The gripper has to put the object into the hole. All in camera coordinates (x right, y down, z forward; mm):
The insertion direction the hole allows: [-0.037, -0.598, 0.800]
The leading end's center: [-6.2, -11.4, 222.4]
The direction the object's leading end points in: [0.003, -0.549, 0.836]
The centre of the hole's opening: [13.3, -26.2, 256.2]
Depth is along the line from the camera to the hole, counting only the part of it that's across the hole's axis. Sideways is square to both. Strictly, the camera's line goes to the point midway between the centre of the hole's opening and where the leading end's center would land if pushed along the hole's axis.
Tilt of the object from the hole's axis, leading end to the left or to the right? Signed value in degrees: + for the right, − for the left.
+2
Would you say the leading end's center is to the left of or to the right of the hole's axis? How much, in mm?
20.0 mm left
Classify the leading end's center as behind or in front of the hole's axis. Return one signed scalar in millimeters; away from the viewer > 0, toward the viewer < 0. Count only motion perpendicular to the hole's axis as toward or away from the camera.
-10.1
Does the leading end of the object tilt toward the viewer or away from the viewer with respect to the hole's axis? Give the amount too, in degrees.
4 deg away
